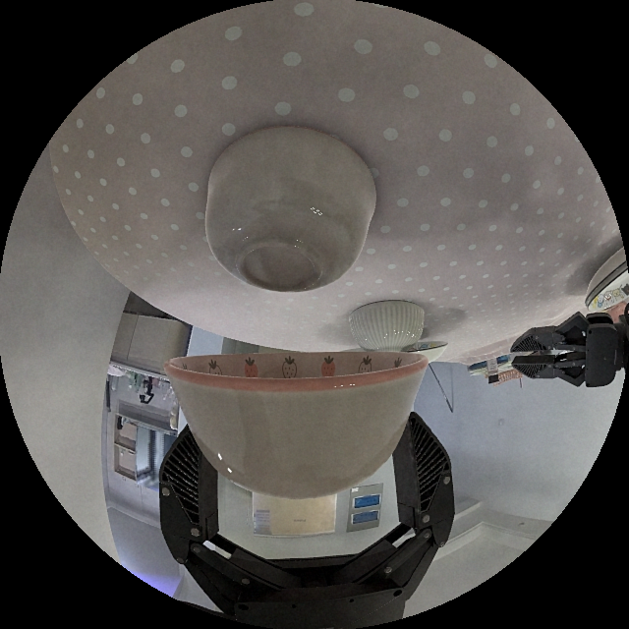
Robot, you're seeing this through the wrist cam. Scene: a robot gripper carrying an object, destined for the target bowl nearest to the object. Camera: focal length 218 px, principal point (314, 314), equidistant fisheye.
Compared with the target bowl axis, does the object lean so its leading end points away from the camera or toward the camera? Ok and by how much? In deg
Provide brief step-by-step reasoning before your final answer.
If it were straight, the object would be seen about 79° from end-on
It's seen about 94° from end-on
Its tail end leans 94 - 79 = 15° away from the camera, so its leading end points toward the camera
=> toward, 15 deg
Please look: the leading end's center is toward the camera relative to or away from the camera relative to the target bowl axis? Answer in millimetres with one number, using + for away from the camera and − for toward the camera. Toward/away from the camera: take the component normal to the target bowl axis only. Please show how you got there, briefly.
Leading end at (295, 358), target bowl at (277, 271)
Gap along the axis ≈ 48.1 mm
Pushed straight on, it lands at (302, 276)
Its miss has a component of 2.8 px away from the camera
Scale that way ≈ 0.94 px/mm
Offset = 2.8 / 0.94 = 3.0 mm
=> 3.0
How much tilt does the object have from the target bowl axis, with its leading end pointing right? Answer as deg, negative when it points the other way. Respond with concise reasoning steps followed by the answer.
Leading end at (295, 358)
50 mm back along its center line: (299, 447)
If it were straight, that would be at (290, 456)
The difference has a component of 10.9 px right
At about 1.96 px/mm, that's 10.9 / 1.96 = 5.6 mm
Its tail end leans asin(5.6 / 50) = 6° that way, so its leading end points left
=> -6
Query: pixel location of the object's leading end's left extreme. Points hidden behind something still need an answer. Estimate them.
(179, 356)
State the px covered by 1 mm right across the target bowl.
1.7
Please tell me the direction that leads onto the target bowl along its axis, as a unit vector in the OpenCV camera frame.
[0.04, -0.92, 0.39]
